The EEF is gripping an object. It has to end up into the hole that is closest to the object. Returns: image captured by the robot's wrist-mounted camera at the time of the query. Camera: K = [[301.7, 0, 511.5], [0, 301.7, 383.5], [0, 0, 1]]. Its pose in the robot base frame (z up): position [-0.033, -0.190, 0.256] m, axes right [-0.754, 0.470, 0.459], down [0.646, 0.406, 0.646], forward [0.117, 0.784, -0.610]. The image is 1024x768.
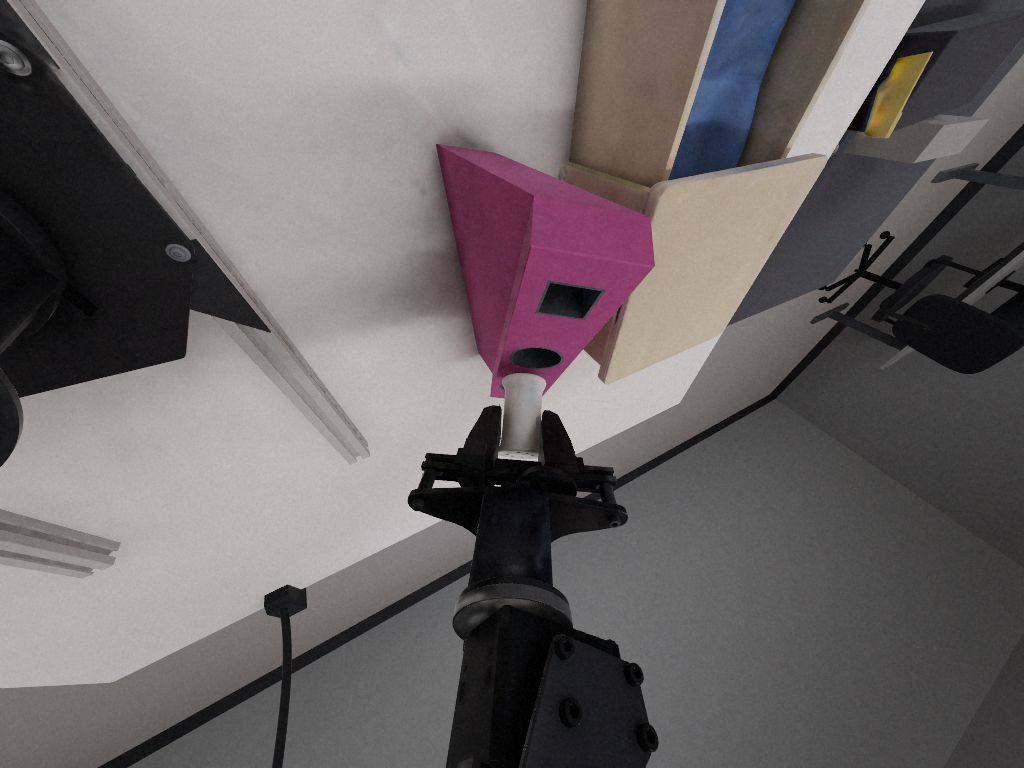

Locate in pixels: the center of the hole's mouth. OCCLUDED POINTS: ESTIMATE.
(536, 358)

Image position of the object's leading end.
(524, 381)

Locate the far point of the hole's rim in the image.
(535, 367)

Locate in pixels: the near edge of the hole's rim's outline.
(537, 348)

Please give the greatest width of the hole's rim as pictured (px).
48 px

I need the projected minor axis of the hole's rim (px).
20 px

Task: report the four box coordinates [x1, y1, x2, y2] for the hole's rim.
[512, 347, 561, 367]

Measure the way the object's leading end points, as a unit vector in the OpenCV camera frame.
[0.07, -0.92, 0.38]

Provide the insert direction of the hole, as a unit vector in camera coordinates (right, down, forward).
[0.08, -0.94, 0.33]

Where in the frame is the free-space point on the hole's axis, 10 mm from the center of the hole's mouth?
(535, 373)

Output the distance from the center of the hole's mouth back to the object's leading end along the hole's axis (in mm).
9.3 mm

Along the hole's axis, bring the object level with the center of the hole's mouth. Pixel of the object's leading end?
(525, 368)

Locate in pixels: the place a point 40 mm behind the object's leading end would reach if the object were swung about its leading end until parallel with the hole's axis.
(520, 440)

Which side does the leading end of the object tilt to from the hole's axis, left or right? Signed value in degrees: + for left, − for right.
1

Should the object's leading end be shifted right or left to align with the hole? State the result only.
Right

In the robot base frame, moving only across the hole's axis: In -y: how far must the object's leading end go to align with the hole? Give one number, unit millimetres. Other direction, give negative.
13.1

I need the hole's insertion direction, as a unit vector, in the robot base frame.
[-0.63, -0.09, -0.77]

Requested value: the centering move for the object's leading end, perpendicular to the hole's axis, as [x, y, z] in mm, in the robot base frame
[-10.6, -13.1, 10.2]

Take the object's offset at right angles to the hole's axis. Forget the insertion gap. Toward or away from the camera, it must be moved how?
Toward the camera
